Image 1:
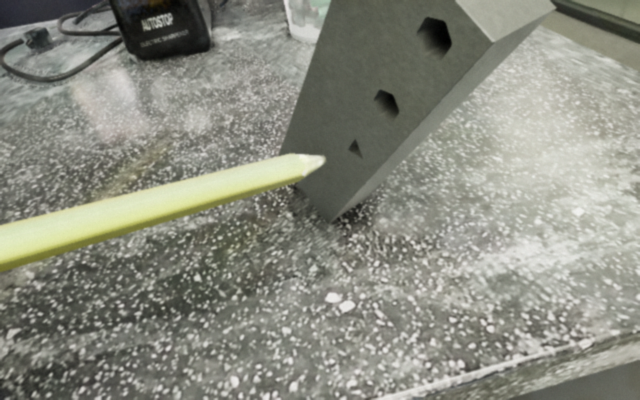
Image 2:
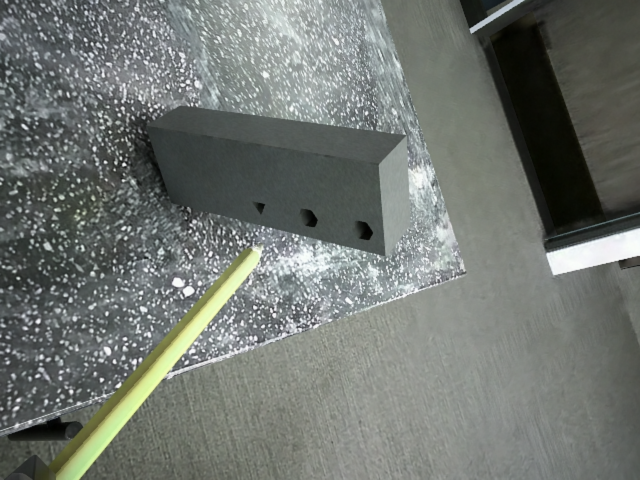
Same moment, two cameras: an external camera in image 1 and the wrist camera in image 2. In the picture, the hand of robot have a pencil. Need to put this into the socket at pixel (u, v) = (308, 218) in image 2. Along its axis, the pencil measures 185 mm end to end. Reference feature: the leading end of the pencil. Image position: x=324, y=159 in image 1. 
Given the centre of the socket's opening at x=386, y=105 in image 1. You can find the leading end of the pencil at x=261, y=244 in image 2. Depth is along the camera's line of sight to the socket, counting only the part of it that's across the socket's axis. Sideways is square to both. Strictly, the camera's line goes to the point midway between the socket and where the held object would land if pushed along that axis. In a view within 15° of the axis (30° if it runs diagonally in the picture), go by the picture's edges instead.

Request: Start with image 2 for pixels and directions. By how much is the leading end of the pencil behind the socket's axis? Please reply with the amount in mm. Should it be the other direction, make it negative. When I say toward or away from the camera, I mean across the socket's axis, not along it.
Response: 8.6
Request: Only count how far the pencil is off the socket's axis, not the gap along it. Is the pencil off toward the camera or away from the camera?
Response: away from the camera
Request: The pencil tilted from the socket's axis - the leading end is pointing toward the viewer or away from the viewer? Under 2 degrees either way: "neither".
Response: away
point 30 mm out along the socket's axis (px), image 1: x=308, y=149
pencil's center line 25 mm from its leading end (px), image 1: x=252, y=179
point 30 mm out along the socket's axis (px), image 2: x=269, y=256
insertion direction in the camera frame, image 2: [0.51, -0.55, 0.66]
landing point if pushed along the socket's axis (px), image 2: x=289, y=217
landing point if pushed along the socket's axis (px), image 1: x=376, y=128
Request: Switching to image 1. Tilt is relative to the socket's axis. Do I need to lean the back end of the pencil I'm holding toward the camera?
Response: No.
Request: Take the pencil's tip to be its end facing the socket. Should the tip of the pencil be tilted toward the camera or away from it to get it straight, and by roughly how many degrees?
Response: Toward the camera, 10°
